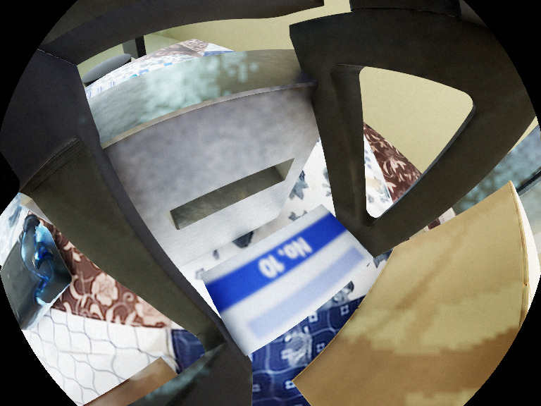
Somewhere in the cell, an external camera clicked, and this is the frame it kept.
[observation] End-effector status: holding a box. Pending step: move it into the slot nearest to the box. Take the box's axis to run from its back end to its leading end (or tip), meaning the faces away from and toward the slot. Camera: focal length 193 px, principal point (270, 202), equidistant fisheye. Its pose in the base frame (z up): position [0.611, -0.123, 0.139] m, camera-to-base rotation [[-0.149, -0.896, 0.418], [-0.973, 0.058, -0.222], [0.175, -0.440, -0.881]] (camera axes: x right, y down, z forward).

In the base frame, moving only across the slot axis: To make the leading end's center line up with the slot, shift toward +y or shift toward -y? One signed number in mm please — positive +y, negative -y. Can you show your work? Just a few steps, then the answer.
Move to the right ≈ -0.4 mm, along [0.38, -0.89, 0.26]
Move away from the viewer ≈ 2.7 mm, along [0.10, -0.23, -0.97]
y: -0.4 × -0.89 + 2.7 × -0.23 = -0.3 mm
Answer: -0.3
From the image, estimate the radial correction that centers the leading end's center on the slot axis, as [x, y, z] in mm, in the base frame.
[0.1, -0.2, -2.7]
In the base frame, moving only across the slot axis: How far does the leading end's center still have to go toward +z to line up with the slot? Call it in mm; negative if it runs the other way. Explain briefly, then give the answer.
Move to the right ≈ -0.4 mm, along [0.38, -0.89, 0.26]
Move away from the viewer ≈ 2.7 mm, along [0.10, -0.23, -0.97]
z: -0.4 × 0.26 + 2.7 × -0.97 = -2.7 mm
Answer: -2.7
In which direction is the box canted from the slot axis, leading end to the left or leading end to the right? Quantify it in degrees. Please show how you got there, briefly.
Leading end at (266, 243)
20 mm back along its center line: (300, 290)
If it were straight, that would be at (296, 292)
The difference has a component of 3.5 px to the right
At about 3.01 px/mm, that's 3.5 / 3.01 = 1.2 mm
Its back end leans asin(1.2 / 20) = 3° that way, so its leading end points to the left
Answer: left, 3 degrees
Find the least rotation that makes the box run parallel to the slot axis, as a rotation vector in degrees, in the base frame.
[4, -10, -1]
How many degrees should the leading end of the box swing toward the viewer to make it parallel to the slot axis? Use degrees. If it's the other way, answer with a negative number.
10
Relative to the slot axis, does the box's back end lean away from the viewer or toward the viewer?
toward
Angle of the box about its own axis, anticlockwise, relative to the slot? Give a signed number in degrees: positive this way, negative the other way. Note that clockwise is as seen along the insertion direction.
1
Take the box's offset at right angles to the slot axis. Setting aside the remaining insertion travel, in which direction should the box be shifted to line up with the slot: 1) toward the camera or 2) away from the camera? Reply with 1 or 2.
2
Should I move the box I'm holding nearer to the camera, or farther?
I should move it farther.
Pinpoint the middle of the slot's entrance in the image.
(234, 193)
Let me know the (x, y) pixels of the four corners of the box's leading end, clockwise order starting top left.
(198, 273), (322, 202), (314, 220), (209, 282)
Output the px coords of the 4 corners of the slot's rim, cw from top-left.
(163, 213), (295, 156), (285, 180), (177, 230)
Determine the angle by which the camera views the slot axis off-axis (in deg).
65 degrees
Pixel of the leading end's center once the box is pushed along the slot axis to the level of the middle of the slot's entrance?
(234, 190)
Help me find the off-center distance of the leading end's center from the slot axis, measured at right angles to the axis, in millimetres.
2.7 mm
